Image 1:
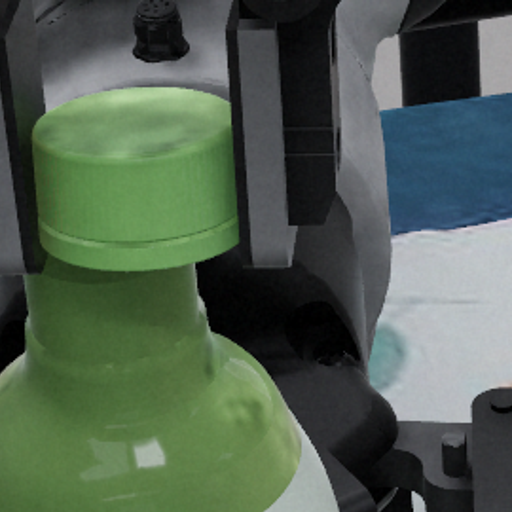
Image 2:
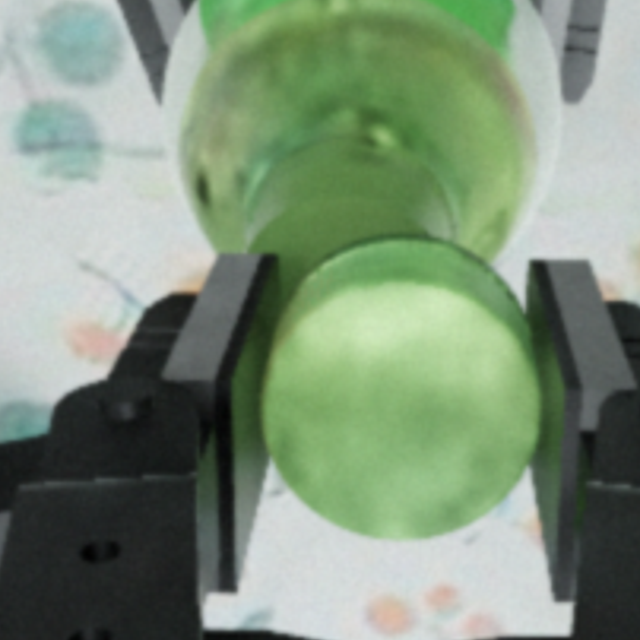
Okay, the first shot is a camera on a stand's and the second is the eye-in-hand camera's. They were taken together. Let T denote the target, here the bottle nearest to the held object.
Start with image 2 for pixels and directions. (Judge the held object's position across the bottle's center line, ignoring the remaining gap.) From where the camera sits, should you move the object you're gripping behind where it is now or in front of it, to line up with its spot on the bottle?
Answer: In front
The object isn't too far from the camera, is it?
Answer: Yes, it is.
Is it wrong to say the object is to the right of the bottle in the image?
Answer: No
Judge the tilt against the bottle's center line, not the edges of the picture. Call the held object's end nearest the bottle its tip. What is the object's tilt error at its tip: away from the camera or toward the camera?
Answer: The tip is off by 10° away from the camera.
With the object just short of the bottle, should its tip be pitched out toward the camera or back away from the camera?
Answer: Out toward the camera
